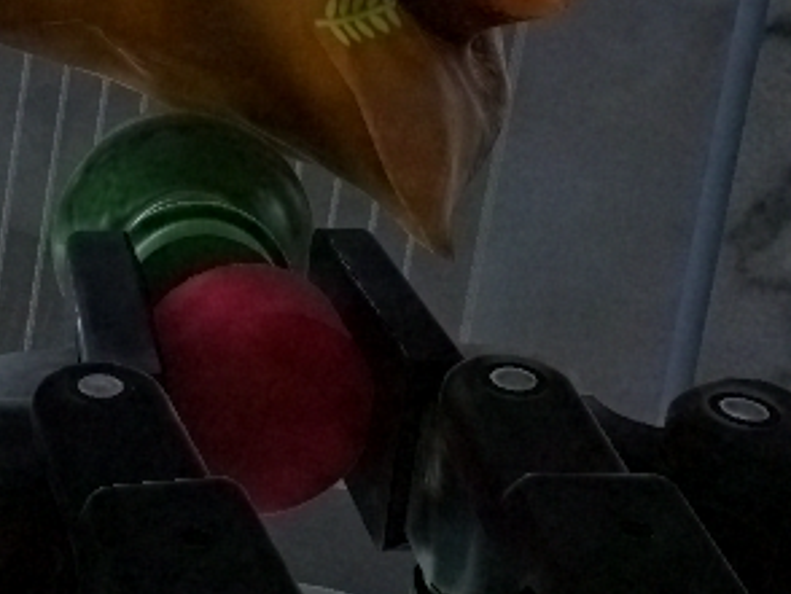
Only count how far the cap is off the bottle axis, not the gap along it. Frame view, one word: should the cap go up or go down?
up

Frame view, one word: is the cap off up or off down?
down

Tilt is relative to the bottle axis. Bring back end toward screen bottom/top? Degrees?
Toward screen top, 17°

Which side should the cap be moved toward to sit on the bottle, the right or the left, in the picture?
left

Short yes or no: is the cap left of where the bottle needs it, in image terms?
No

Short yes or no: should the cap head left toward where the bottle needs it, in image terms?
Yes

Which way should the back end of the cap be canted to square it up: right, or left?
It should be canted left.

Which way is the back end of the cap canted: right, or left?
It's canted right.
